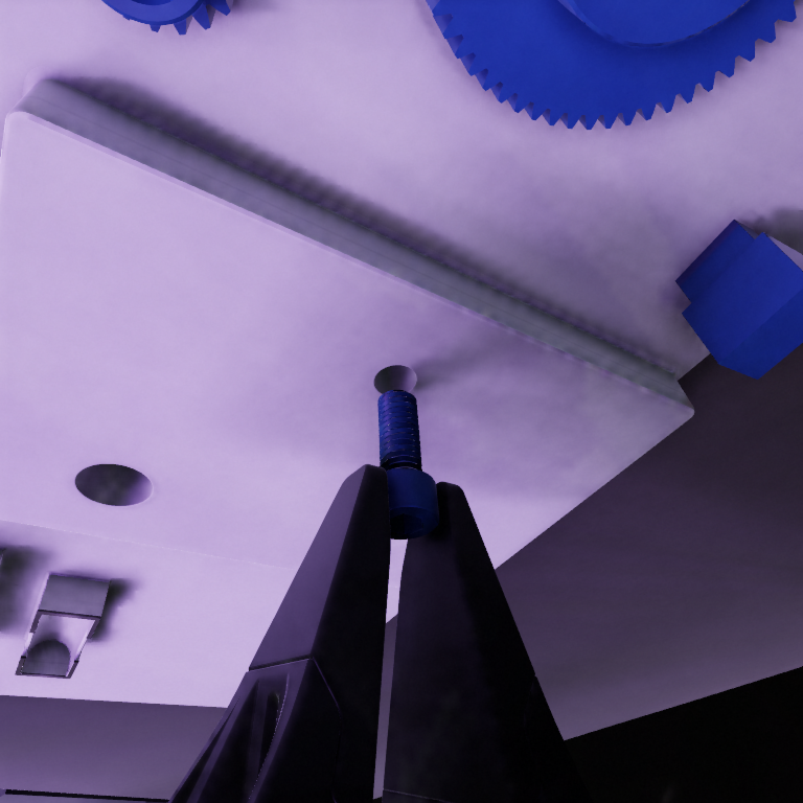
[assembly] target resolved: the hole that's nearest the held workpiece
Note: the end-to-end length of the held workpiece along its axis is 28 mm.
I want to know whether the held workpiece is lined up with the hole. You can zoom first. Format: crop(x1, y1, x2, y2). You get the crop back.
crop(280, 330, 500, 550)
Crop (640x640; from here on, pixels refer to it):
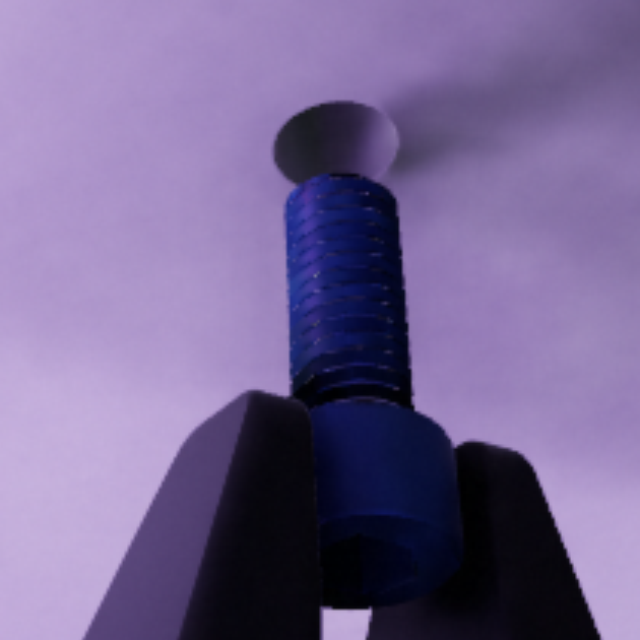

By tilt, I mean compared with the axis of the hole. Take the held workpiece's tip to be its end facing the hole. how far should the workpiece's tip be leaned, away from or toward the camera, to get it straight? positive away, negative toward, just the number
+4°

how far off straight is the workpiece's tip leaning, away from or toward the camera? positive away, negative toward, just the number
-4°

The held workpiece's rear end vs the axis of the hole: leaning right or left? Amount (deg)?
4° left

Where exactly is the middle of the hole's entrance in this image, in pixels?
[336, 148]

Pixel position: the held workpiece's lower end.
[340, 205]

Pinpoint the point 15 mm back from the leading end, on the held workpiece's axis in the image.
[352, 381]

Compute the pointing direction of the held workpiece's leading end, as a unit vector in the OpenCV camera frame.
[-0.06, -0.77, 0.63]

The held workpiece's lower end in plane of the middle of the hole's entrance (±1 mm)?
No

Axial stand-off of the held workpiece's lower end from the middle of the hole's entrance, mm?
5.3 mm

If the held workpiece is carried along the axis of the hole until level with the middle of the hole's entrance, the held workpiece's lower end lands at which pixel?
[332, 153]

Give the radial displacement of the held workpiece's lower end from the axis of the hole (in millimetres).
0.6
